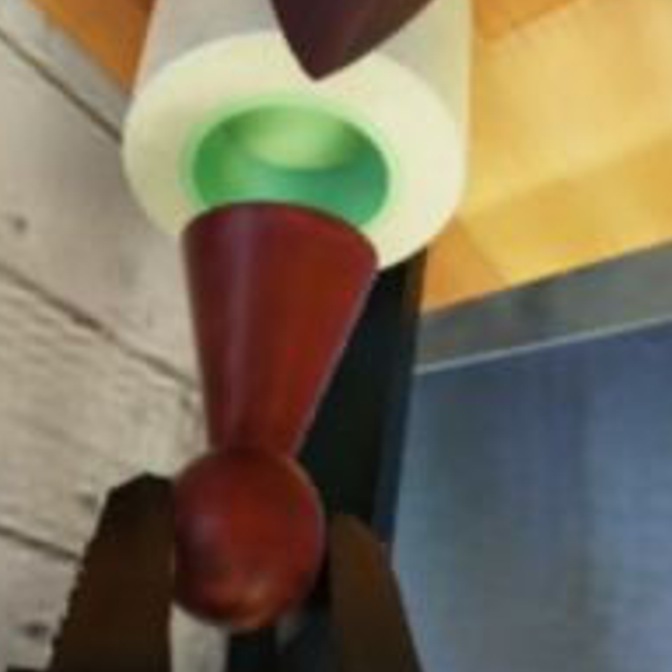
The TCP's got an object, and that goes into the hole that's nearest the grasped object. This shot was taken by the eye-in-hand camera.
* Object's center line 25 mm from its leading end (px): (261, 374)
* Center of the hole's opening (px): (289, 183)
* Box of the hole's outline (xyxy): [192, 104, 389, 245]
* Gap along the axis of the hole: 2.12 cm
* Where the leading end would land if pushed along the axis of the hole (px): (290, 168)
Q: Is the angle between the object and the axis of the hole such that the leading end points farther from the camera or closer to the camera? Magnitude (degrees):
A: 9° closer
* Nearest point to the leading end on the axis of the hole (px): (277, 266)
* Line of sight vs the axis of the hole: 48°
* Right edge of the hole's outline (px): (387, 195)
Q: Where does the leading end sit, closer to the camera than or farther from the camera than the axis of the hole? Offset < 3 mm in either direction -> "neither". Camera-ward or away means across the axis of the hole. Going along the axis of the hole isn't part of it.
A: Closer
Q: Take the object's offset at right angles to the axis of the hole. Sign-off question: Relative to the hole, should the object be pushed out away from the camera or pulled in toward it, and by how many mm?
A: Out away from the camera, 4.3 mm
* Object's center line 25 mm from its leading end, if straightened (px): (263, 365)
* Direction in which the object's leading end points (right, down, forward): [0.14, -0.97, 0.22]
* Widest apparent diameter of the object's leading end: 201 px
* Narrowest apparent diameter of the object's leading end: 96 px
